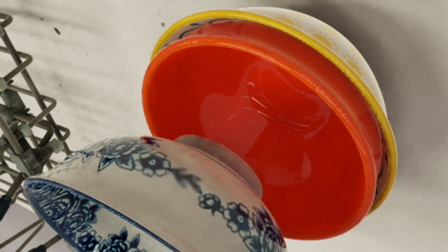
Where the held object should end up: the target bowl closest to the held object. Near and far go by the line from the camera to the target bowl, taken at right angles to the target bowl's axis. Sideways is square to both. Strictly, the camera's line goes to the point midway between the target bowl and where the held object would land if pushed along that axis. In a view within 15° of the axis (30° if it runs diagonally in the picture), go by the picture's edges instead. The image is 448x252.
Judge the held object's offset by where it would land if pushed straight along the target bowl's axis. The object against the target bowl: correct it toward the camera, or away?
toward the camera
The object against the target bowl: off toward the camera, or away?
away
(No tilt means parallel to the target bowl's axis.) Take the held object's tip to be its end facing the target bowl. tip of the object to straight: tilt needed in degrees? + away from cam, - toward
+8°
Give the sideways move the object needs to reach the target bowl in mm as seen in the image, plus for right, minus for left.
+5 mm
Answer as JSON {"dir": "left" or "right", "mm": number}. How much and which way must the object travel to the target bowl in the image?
{"dir": "right", "mm": 5}
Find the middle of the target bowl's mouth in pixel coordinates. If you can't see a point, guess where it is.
[244, 151]
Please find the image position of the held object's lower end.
[218, 168]
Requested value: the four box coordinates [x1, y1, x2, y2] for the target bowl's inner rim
[145, 46, 363, 233]
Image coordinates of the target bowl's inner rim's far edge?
[208, 198]
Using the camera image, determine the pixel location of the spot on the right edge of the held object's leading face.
[260, 197]
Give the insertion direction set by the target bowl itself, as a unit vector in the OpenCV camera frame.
[0.50, -0.63, 0.60]
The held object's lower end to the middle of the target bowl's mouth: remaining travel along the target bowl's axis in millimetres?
4 mm
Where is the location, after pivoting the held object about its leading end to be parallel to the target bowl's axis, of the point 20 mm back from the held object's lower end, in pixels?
[194, 199]
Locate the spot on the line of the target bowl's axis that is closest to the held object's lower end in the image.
[239, 157]
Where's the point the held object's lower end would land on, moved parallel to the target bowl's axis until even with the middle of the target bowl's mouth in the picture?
[222, 162]
